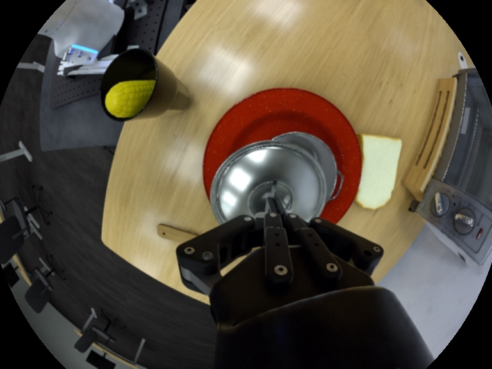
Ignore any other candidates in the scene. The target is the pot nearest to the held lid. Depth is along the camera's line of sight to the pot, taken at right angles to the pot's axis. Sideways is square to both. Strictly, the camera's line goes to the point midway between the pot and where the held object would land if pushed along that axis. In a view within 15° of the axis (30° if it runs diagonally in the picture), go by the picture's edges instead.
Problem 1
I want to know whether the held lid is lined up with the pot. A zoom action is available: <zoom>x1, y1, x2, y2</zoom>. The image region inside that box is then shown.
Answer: <zoom>140, 60, 420, 340</zoom>
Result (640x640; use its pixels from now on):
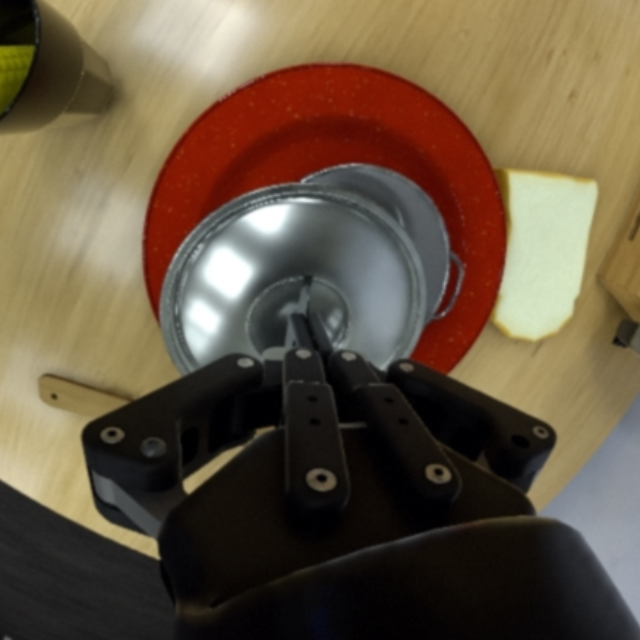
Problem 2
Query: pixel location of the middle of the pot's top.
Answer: [356, 272]
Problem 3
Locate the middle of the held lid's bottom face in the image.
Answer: [297, 316]
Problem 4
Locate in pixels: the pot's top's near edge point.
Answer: [304, 177]
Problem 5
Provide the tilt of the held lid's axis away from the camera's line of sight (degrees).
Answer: 30
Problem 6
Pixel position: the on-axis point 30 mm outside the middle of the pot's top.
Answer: [371, 290]
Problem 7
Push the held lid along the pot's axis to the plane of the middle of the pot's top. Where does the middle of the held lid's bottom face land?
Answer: [287, 284]
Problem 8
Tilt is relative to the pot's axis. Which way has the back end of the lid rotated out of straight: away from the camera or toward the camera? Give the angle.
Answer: Away from the camera, 6°
